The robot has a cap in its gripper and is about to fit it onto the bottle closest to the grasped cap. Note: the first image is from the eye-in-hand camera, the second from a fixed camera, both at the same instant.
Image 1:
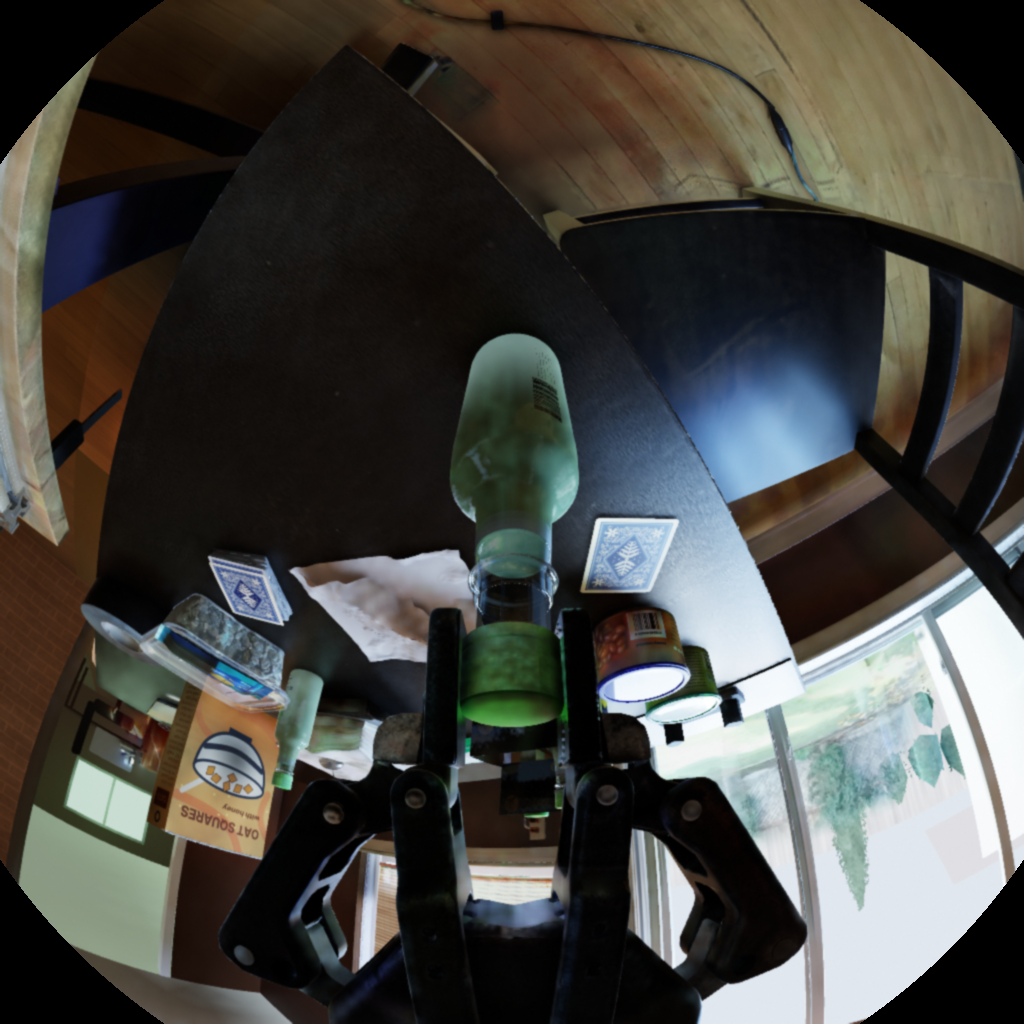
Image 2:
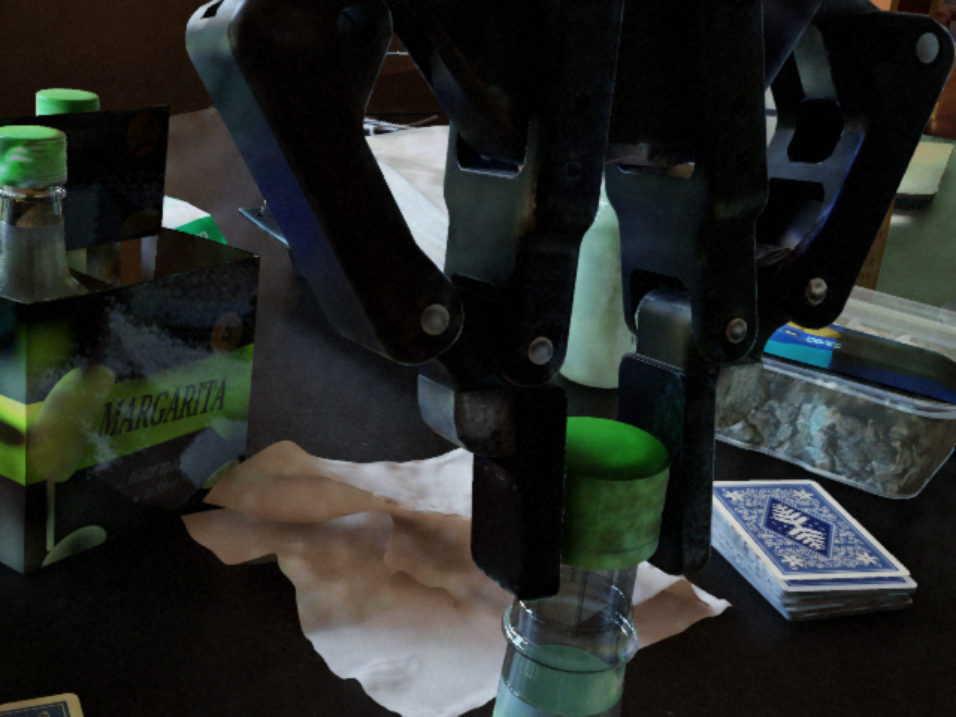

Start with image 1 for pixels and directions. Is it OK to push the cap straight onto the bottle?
Yes. It's lined up and straight, so push it straight on.

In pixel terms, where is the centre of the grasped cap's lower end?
[511, 647]

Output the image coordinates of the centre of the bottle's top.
[512, 639]

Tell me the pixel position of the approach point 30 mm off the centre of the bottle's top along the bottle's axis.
[510, 751]

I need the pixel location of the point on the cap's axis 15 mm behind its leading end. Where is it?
[511, 701]

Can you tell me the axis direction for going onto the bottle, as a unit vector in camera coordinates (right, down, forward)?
[0.01, -0.68, 0.73]

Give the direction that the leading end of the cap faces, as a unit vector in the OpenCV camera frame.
[0.00, -0.68, 0.73]

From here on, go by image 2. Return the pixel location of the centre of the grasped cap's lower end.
[586, 533]

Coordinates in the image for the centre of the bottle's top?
[584, 544]

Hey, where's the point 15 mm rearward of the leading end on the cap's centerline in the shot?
[597, 459]

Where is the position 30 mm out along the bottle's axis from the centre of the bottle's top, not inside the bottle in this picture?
[608, 392]

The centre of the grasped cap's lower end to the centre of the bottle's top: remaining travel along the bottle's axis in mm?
2.2 mm

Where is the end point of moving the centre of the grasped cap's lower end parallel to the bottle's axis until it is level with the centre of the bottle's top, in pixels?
[585, 544]

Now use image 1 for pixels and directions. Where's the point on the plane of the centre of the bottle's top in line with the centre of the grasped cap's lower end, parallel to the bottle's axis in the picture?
[511, 639]

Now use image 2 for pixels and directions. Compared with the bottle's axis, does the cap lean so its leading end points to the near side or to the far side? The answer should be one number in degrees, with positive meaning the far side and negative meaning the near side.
1
